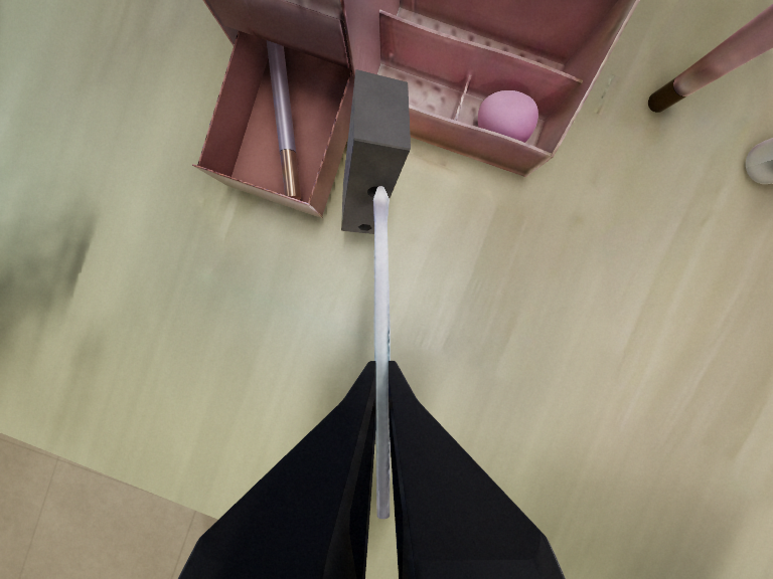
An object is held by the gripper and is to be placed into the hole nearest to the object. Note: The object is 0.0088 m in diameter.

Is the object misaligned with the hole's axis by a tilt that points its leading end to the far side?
yes
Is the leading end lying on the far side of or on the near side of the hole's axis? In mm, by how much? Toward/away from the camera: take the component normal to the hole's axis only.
6.8 mm to the near side
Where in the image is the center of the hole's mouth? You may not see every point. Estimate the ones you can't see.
x=376, y=192
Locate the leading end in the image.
x=380, y=188
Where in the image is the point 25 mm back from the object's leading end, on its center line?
x=381, y=227
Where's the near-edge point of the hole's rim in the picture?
x=376, y=186
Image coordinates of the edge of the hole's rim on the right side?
x=385, y=192
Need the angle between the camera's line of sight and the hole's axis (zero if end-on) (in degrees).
54
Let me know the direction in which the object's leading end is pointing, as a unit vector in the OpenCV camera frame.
[-0.01, -0.95, 0.32]
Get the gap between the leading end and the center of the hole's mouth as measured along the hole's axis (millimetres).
2.4
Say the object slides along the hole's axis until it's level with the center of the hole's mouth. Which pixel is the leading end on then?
x=380, y=184
